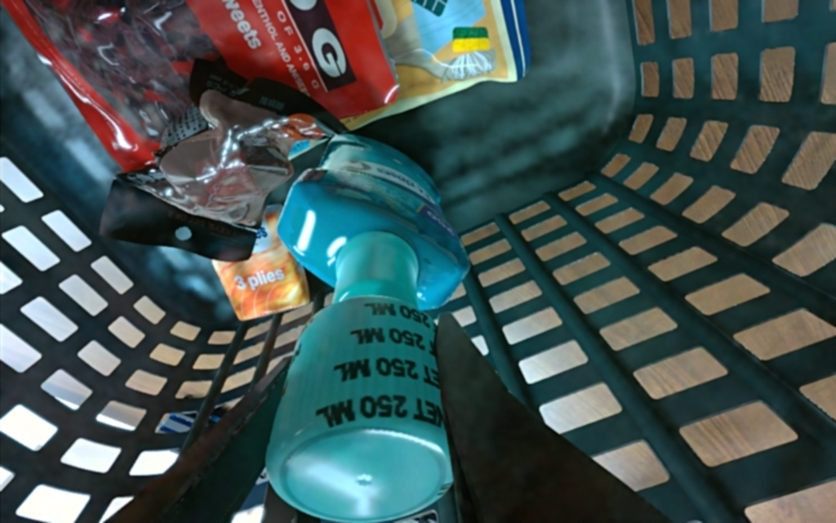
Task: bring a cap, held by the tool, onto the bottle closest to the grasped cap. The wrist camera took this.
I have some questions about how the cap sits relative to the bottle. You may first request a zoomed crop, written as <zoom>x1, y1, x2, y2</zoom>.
<zoom>190, 160, 550, 520</zoom>
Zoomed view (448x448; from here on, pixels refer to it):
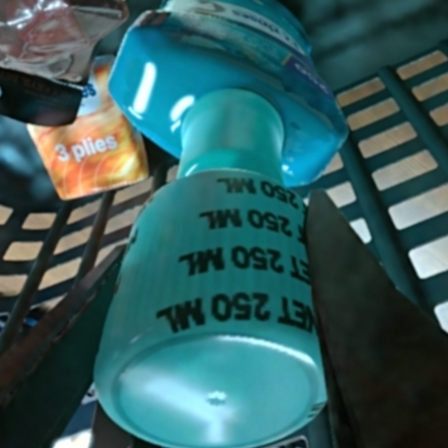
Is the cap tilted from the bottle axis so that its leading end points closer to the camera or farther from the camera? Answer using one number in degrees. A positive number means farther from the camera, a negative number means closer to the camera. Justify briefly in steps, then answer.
Leading end at x=227, y=238
20 mm back along its center line: x=220, y=338
If it were straight, that would be at x=222, y=334
The difference has a component of 3.5 px farther from the camera
At about 4.66 px/mm, that's 3.5 / 4.66 = 0.8 mm
Its back end leans asin(0.8 / 20) = 2° that way, so its leading end points closer to the camera
Answer: -2
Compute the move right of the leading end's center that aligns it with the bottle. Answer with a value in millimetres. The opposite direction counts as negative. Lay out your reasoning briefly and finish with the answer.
Leading end at x=227, y=238, bottle at x=230, y=200
Gap along the axis ≈ 15.1 mm
Pushed straight on, it lands at x=229, y=190
Its miss has a component of 1.1 px left
Scale that way ≈ 4.67 px/mm
Offset = 1.1 / 4.67 = 0.2 mm
Answer: 0.2
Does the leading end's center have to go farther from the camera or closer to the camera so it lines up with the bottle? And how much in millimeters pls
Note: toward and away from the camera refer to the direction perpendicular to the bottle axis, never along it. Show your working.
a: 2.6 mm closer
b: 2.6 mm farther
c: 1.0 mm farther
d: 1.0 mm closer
Leading end at x=227, y=238, bottle at x=230, y=200
Gap along the axis ≈ 15.1 mm
Pushed straight on, it lands at x=229, y=190
Its miss has a component of 9.9 px closer to the camera
Scale that way ≈ 3.79 px/mm
Offset = 9.9 / 3.79 = 2.6 mm
Answer: b
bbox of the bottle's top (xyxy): [173, 152, 285, 242]
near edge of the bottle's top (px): x=232, y=152
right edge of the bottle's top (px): x=285, y=201
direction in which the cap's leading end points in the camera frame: [-0.06, -0.49, 0.87]
